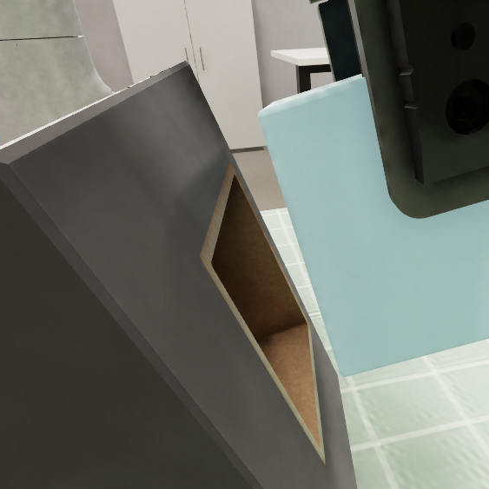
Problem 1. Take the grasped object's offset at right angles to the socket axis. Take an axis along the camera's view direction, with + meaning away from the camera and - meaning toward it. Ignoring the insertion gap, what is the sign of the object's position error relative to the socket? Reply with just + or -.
-
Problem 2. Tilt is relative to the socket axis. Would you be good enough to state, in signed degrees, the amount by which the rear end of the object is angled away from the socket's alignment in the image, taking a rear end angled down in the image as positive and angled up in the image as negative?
+4°
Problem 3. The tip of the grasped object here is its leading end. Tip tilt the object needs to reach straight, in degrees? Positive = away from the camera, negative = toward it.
+3°
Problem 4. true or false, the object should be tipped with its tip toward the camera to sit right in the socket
false
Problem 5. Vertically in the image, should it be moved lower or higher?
Lower
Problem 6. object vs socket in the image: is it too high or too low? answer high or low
high
